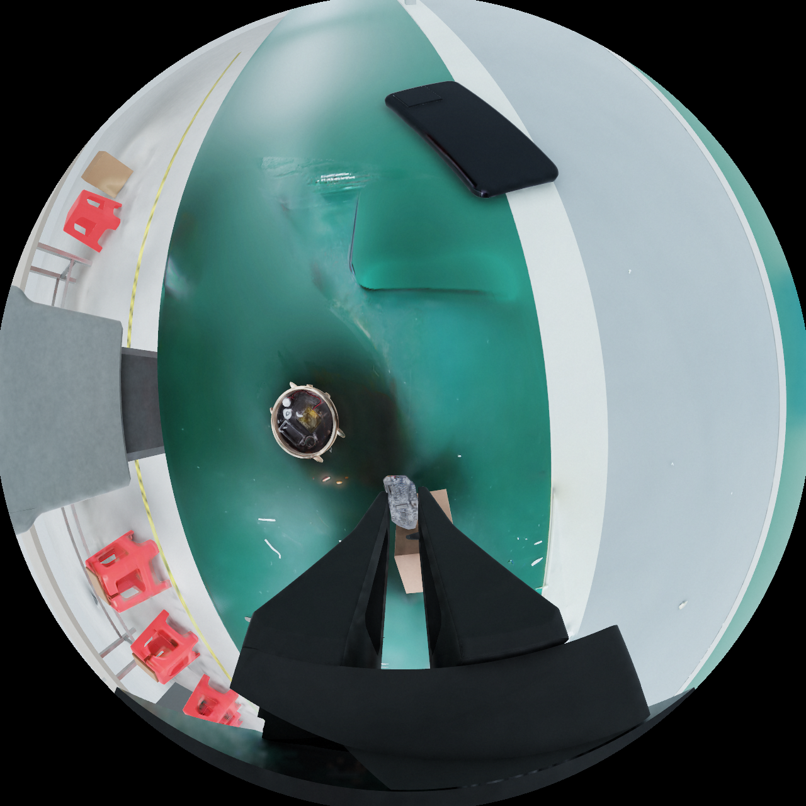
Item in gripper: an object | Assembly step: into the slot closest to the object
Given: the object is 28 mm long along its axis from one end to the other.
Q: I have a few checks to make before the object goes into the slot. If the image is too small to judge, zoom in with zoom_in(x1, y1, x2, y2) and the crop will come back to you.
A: zoom_in(350, 440, 460, 550)
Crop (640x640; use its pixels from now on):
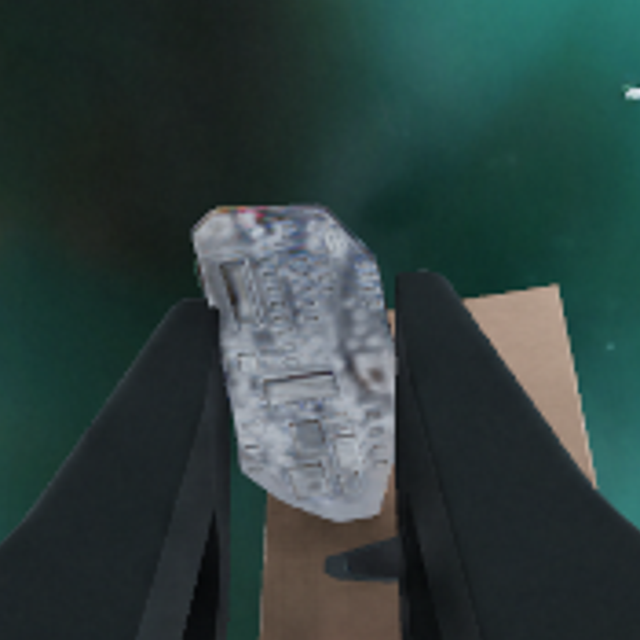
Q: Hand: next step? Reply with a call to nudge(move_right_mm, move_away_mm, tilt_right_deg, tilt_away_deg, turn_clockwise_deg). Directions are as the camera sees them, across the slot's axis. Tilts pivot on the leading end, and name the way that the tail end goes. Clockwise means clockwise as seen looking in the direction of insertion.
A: nudge(6.1, -1.3, 1, 0, 0)
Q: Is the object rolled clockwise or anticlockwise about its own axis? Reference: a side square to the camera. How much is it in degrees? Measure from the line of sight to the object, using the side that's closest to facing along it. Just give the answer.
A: Clockwise, 10.0 degrees
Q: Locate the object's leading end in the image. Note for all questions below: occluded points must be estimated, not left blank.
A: [349, 517]
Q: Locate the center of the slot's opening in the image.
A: [442, 552]
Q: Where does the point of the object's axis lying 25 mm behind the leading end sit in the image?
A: [276, 244]
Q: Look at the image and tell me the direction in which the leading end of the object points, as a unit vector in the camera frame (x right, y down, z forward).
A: [0.20, 0.93, 0.30]
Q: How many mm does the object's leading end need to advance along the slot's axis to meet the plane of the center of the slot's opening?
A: 5 mm
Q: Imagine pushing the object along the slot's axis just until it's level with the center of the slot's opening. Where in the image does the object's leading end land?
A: [359, 559]
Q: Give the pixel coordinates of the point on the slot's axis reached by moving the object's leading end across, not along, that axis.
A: [434, 510]
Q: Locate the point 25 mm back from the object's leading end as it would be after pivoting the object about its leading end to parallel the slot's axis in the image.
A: [285, 244]
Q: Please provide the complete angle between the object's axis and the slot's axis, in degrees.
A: 1.4 degrees
